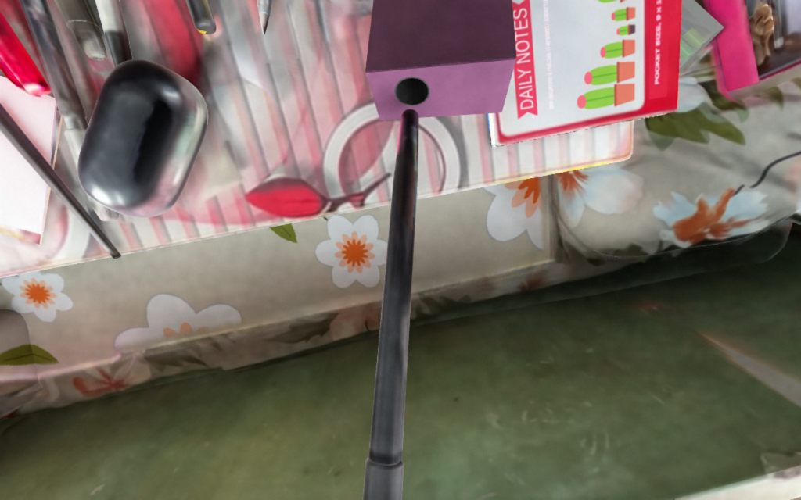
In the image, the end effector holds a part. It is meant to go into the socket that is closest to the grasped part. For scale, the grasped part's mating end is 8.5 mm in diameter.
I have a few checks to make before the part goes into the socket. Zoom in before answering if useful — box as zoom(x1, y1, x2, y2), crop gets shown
zoom(320, 60, 460, 200)
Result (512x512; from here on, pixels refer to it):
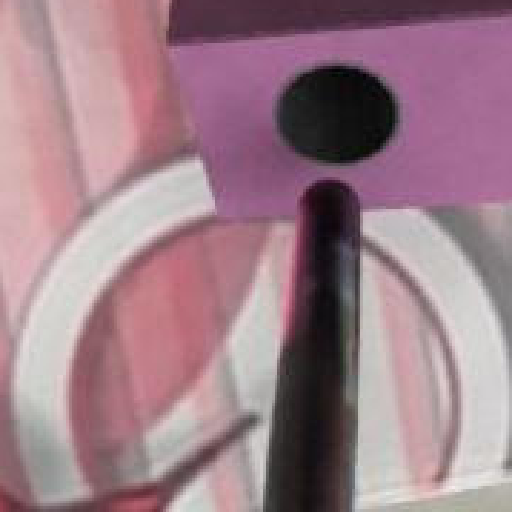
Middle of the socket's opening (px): [337, 117]
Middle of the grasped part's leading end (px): [330, 198]
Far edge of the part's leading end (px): [329, 222]
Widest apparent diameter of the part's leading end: 63 px
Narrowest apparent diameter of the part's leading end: 49 px
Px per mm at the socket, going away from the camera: 7.3
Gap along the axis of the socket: 8.3 mm
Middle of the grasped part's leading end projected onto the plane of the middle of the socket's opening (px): [333, 138]
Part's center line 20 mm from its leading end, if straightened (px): [322, 351]

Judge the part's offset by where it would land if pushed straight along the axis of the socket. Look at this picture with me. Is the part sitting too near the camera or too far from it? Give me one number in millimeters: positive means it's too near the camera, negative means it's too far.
-3.0 mm

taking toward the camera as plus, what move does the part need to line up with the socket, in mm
+3.0 mm

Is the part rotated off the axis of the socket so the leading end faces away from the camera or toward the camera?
Away

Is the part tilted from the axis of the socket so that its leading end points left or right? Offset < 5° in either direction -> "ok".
ok
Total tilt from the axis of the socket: 3.1°
